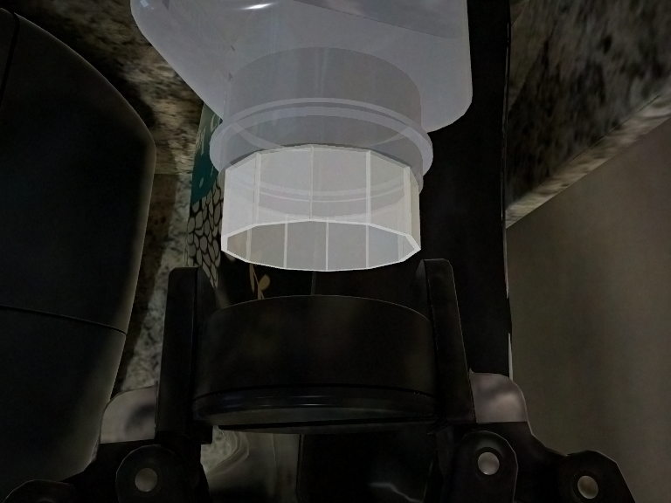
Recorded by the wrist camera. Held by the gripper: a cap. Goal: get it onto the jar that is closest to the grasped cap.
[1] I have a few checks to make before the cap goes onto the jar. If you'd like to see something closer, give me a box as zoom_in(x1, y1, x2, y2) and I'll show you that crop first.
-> zoom_in(140, 173, 470, 503)
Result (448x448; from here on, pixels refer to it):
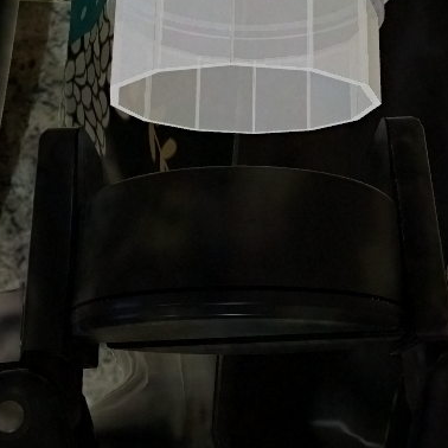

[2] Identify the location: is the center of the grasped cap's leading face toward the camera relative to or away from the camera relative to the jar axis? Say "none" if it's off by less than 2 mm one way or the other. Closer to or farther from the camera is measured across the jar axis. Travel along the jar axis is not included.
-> Away

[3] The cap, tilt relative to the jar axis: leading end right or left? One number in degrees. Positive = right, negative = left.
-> -1

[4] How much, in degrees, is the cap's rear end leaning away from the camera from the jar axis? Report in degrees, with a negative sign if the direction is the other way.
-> -10

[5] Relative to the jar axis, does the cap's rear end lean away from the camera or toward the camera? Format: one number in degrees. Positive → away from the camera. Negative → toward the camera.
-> -10
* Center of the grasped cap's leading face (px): (240, 215)
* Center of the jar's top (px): (244, 104)
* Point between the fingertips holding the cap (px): (234, 125)
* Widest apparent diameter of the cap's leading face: 315 px
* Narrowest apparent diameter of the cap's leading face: 87 px
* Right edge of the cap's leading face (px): (393, 215)
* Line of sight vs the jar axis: 75°
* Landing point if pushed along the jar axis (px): (242, 109)
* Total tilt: 10°
